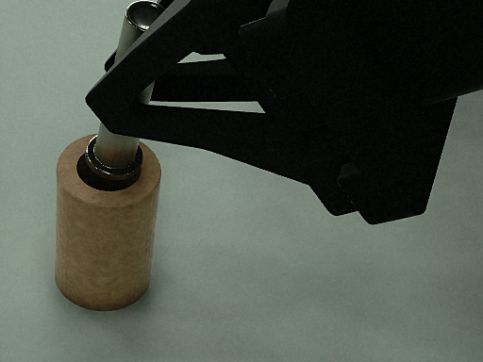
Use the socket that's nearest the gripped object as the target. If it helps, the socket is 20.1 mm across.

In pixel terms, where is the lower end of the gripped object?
(113, 158)

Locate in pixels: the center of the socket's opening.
(109, 168)

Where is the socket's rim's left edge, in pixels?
(76, 166)

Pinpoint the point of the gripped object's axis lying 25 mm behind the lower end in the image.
(126, 105)

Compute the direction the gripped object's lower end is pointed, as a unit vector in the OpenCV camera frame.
[-0.23, 0.62, 0.75]

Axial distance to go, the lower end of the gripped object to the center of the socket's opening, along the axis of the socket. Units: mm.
1.4 mm

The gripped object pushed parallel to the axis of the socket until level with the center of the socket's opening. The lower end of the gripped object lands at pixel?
(113, 162)

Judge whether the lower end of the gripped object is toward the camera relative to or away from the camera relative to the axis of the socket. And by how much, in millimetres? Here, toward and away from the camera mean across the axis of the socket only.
2.8 mm away

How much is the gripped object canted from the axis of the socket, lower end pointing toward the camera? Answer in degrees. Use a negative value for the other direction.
-5

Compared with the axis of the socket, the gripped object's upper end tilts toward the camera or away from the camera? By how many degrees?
5° toward

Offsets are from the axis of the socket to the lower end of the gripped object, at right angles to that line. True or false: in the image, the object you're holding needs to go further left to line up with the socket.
True
